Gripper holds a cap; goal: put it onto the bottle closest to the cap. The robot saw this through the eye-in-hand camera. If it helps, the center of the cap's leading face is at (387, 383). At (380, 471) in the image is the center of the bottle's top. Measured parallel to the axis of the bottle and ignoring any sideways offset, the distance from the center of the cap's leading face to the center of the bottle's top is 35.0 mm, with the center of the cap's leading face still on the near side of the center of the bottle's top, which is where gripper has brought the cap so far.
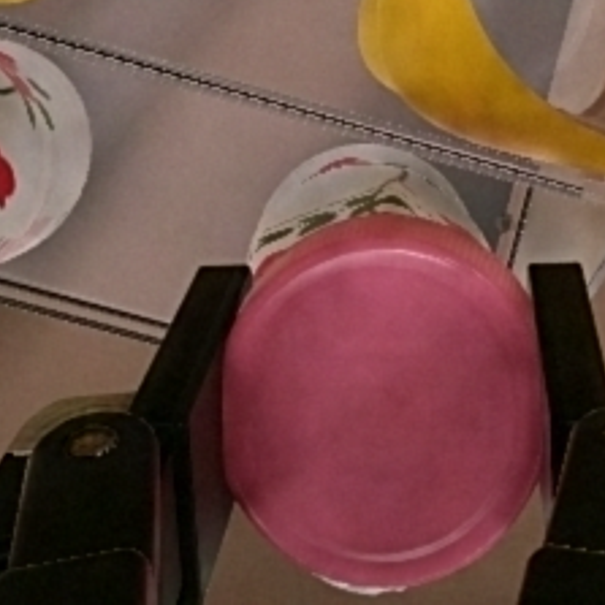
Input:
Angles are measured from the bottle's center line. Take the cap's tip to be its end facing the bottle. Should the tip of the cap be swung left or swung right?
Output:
It should be swung left.
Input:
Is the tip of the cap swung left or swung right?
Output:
It's swung right.
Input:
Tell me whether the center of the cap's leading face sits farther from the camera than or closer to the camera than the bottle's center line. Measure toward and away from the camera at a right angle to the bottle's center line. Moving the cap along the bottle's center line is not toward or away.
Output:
Closer
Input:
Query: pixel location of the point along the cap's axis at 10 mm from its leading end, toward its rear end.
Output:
(381, 407)
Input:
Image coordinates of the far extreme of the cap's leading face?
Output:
(402, 559)
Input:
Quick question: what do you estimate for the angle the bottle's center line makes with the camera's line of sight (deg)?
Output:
18.7°
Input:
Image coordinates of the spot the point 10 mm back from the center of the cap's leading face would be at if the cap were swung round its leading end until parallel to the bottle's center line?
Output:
(390, 408)
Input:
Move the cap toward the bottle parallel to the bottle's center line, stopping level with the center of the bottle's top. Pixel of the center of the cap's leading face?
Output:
(380, 319)
